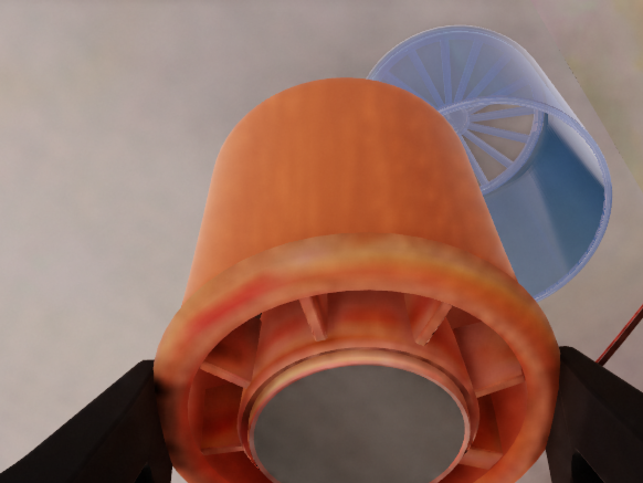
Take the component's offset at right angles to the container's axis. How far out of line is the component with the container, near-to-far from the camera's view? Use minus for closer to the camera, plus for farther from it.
-24 mm

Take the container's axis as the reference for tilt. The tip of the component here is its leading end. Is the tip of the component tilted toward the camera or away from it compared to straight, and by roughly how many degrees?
Toward the camera, 6°

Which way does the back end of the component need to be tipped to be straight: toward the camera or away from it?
The back end needs to be tipped toward the camera.

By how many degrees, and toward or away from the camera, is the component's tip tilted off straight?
6 degrees, toward the camera.

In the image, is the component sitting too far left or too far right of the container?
Left

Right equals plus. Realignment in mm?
28 mm

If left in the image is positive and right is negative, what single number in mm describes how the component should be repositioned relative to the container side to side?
-28 mm
